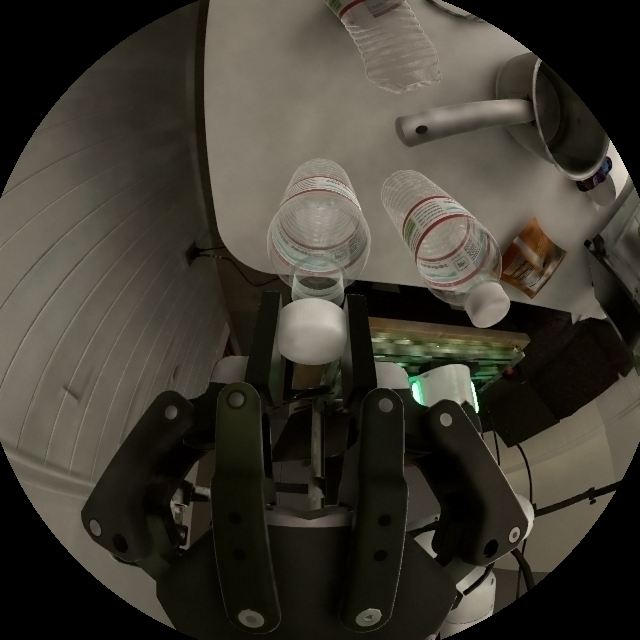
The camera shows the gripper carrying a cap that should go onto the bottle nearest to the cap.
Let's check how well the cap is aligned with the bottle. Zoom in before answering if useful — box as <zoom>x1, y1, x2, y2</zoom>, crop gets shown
<zoom>230, 220, 390, 380</zoom>
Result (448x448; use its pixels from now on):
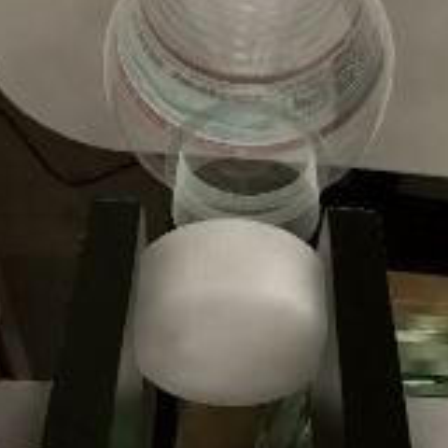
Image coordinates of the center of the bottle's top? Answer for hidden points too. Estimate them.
(246, 171)
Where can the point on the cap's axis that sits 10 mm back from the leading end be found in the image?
(228, 348)
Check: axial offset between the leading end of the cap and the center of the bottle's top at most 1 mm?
No
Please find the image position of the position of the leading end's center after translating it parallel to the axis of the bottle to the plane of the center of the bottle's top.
(236, 162)
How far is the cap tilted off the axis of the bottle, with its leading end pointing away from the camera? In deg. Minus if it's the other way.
0
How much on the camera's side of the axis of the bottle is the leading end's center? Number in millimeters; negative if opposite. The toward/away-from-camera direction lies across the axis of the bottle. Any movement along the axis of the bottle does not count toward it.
+2
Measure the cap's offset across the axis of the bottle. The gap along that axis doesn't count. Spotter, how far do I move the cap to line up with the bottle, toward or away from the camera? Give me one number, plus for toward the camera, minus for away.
-2 mm
